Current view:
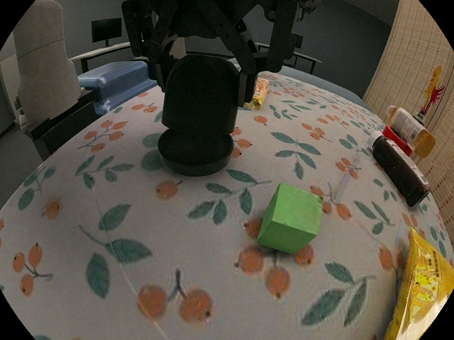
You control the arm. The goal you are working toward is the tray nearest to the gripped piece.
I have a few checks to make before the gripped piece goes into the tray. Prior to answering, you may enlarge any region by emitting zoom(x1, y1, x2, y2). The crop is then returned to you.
zoom(110, 40, 300, 230)
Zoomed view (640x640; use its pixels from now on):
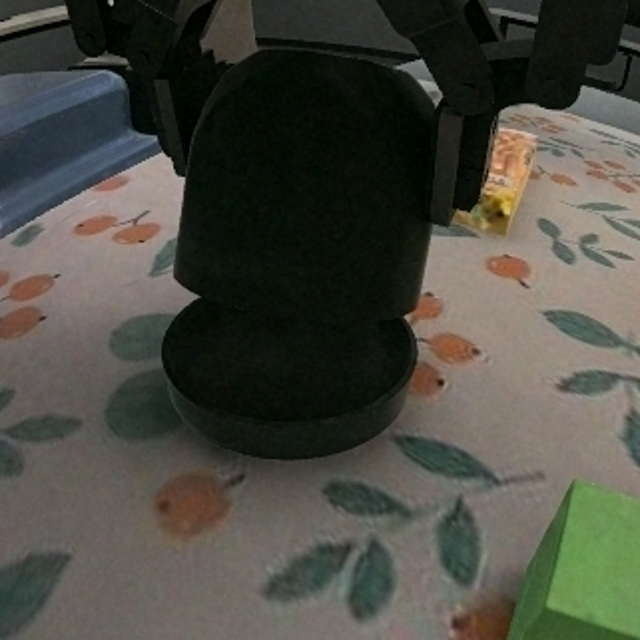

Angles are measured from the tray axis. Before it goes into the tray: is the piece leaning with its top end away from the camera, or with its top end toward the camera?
away

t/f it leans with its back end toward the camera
false
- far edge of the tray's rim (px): (291, 277)
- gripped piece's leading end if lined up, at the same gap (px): (291, 286)
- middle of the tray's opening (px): (289, 337)
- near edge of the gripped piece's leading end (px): (301, 319)
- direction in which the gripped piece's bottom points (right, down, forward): [-0.19, 0.86, 0.47]
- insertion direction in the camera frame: [-0.12, 0.71, 0.70]
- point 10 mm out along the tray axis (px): (290, 311)
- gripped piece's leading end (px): (297, 279)

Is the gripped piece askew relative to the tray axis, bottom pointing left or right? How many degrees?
left, 6°

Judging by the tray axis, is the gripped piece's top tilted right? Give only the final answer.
yes
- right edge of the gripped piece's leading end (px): (416, 296)

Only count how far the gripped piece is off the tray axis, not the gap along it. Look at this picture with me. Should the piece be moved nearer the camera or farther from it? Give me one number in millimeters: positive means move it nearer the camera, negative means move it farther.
+4.1 mm

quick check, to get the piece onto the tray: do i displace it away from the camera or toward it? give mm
toward the camera, 4.1 mm
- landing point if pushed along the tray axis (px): (295, 330)
